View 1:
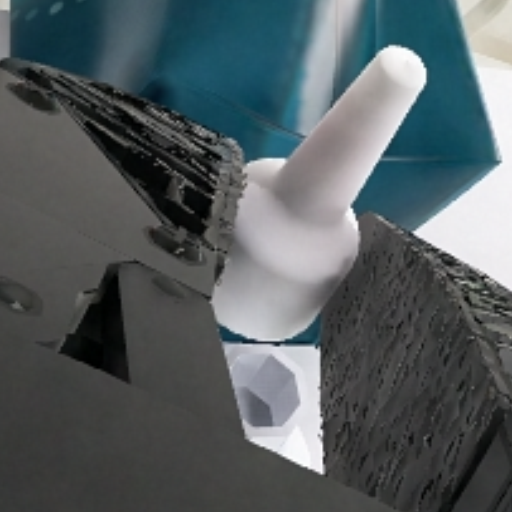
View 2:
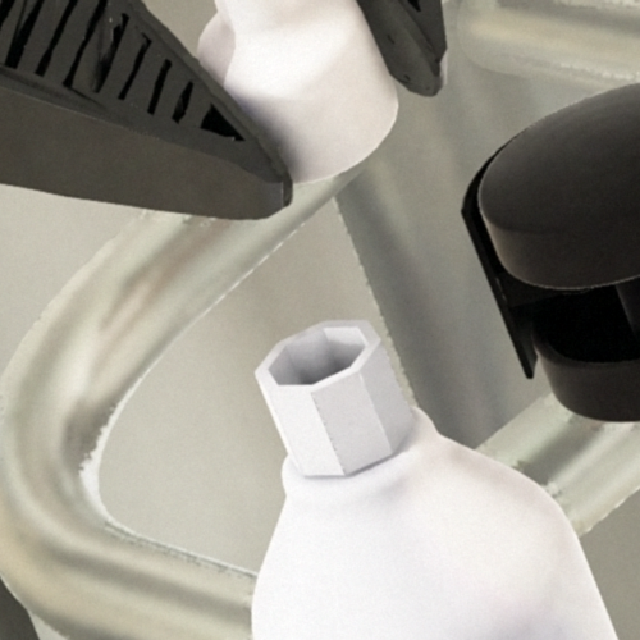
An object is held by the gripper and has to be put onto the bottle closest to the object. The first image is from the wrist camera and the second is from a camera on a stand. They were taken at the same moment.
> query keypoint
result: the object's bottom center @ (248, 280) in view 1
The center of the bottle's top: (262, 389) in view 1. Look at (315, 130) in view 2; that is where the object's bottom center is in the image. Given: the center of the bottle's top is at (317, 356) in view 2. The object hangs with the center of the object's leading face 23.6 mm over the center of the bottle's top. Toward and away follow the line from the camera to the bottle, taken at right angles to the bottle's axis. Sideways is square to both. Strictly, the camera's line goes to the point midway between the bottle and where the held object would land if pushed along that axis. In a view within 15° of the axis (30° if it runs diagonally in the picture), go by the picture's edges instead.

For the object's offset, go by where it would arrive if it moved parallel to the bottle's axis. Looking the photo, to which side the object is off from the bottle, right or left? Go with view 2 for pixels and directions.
Right
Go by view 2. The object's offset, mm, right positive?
9 mm
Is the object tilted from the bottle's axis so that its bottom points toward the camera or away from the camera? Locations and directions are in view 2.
Away
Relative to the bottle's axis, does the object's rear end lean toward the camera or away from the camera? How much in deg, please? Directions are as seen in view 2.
Toward, 11°
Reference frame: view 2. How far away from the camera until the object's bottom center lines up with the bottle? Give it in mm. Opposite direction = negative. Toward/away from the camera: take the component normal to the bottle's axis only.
-4
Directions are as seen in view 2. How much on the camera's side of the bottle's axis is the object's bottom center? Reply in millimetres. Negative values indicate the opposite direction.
-4
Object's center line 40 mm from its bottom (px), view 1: (396, 75)
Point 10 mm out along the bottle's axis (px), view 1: (285, 358)
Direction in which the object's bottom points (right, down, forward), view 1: [-0.44, 0.71, 0.54]
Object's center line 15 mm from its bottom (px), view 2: (273, 26)
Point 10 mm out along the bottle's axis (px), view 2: (286, 281)
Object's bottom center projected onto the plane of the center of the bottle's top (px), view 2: (388, 307)
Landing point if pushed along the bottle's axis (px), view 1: (196, 361)
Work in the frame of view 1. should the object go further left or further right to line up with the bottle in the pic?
further right
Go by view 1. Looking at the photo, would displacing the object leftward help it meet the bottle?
No
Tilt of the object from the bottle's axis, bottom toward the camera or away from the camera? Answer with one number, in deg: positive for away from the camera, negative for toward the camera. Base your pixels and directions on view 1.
-10
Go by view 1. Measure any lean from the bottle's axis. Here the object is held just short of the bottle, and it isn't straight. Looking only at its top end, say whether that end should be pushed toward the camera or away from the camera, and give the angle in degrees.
Toward the camera, 10°
